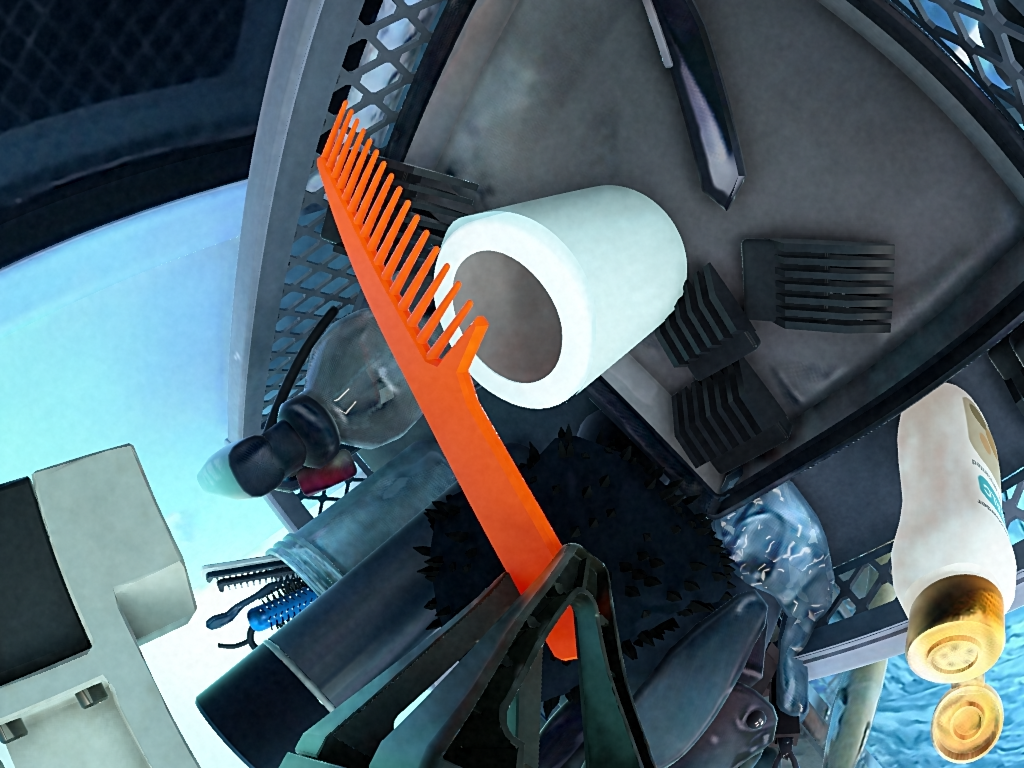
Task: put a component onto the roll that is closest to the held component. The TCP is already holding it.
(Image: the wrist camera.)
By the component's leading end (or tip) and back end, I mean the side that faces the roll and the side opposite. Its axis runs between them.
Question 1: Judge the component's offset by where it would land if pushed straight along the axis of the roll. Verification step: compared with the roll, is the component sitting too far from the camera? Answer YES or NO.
NO
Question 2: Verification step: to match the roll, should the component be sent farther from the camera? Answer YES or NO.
YES
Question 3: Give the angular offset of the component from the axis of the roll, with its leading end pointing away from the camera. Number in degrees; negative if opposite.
-2.9
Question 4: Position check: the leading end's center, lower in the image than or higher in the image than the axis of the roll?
Higher
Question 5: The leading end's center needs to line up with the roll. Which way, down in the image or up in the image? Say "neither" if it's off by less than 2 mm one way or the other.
Down
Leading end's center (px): [438, 335]
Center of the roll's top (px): [500, 320]
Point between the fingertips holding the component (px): [552, 571]
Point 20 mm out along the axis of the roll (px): [460, 342]
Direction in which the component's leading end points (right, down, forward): [0.73, -0.20, 0.66]
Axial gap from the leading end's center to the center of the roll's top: 27.5 mm
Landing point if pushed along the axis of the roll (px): [496, 305]
